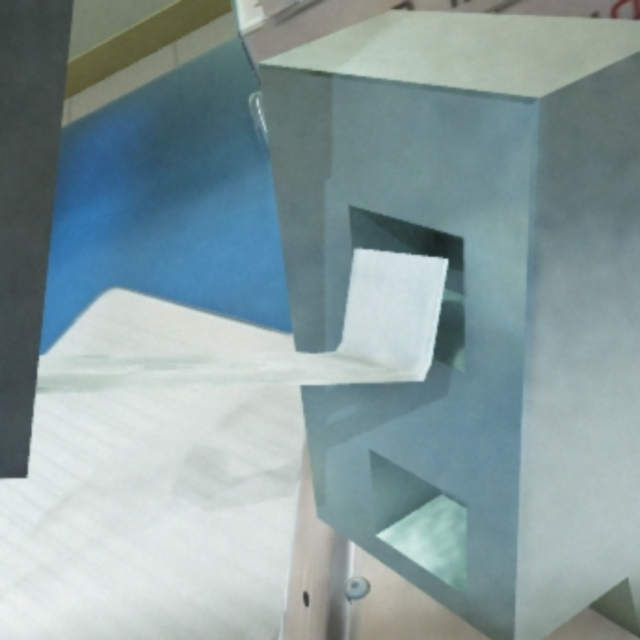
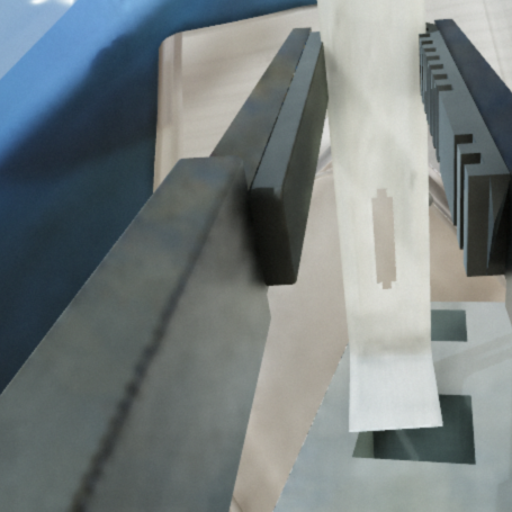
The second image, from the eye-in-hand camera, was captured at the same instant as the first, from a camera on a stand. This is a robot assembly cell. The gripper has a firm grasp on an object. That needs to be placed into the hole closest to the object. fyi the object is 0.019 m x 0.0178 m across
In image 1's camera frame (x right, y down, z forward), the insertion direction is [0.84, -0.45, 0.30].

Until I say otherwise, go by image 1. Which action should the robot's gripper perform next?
Swing the object's back end 21° down in the image and 12° farther from the camera, pivoting on its leading end. Twist it 9° clockwise, as seen from its back end. Shift the object 2.5 mm up in the image and 4.1 mm farther from the camera. Then guide it straight in.
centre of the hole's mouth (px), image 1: (405, 287)
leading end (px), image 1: (391, 311)
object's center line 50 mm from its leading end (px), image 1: (102, 307)
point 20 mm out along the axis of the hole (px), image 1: (309, 337)
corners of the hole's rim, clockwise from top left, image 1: (348, 204), (463, 237), (464, 372), (358, 326)
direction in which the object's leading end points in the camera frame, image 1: [0.89, -0.06, 0.46]
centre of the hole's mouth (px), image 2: (416, 423)
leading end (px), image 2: (393, 388)
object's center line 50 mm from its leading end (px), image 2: (382, 193)
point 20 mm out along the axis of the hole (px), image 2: (411, 329)
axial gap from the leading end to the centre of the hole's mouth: 7.5 mm
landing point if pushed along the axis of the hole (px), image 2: (395, 423)
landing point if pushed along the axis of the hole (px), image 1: (427, 292)
